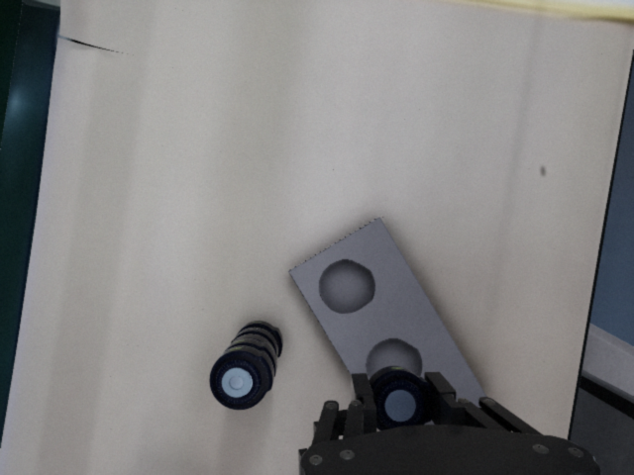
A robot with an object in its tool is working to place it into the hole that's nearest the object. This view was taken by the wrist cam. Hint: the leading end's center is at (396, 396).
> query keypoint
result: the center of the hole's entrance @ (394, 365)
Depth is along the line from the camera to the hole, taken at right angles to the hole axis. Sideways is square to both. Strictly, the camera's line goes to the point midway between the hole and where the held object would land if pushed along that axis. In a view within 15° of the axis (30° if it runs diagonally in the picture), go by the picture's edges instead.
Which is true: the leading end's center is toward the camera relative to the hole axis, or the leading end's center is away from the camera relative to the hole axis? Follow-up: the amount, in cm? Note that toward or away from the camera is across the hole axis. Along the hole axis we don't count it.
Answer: 1.2 cm toward

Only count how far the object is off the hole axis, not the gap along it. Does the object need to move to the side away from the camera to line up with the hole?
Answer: Yes

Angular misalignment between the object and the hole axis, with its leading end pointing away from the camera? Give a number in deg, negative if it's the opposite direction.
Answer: 4

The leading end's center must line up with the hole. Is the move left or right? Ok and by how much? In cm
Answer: 0.7 cm right

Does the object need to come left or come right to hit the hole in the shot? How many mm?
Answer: Right, 7 mm
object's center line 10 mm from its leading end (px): (401, 403)
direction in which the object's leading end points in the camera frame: [-0.02, 0.07, 1.00]
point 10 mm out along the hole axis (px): (397, 370)
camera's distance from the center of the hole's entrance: 27.0 cm
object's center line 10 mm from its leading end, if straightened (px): (400, 405)
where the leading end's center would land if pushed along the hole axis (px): (375, 354)
